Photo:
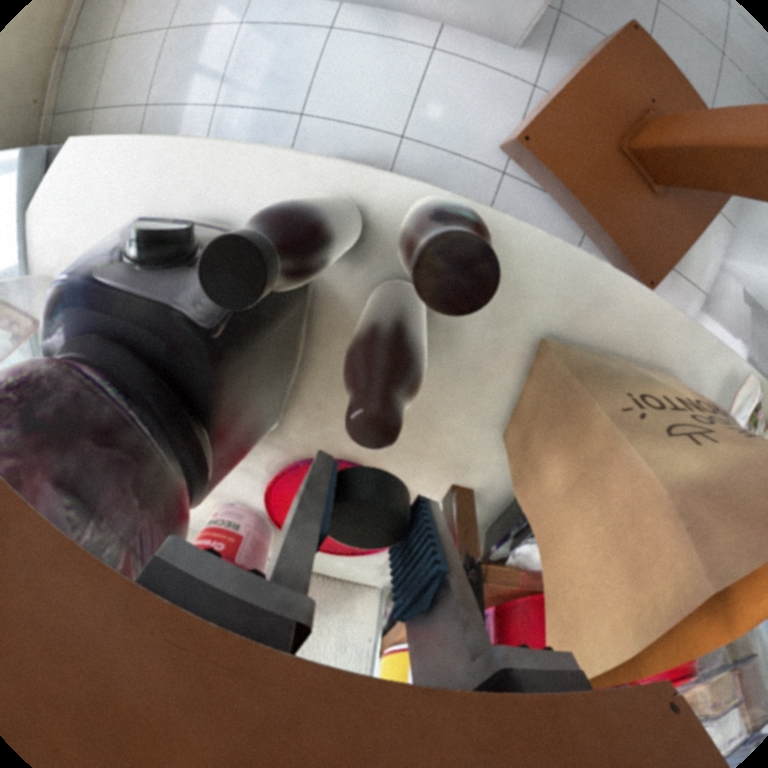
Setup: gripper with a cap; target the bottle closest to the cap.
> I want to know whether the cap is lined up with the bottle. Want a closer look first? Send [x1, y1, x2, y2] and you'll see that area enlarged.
[260, 360, 450, 550]
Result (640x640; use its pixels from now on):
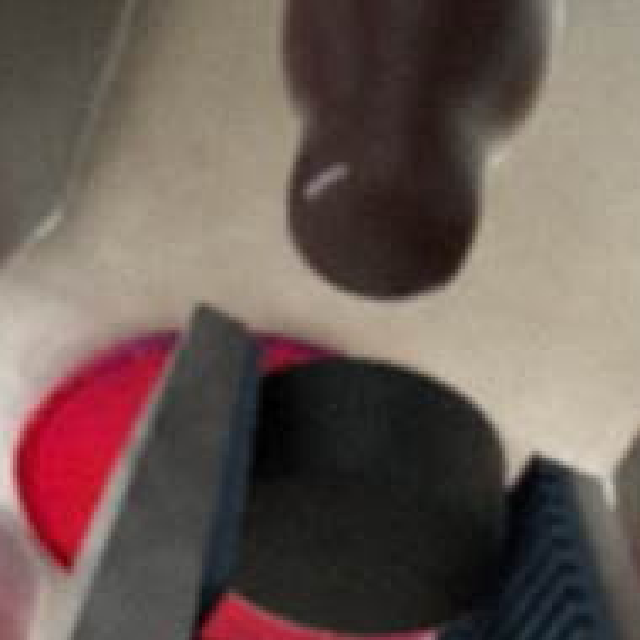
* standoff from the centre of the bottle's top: 36.8 mm
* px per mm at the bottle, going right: 7.6
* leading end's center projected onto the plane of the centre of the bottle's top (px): (399, 245)
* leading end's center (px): (363, 453)
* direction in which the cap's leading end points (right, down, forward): [0.10, -0.54, 0.84]
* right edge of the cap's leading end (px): (505, 478)
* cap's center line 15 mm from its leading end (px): (343, 565)
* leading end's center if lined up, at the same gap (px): (335, 453)
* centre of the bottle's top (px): (376, 246)
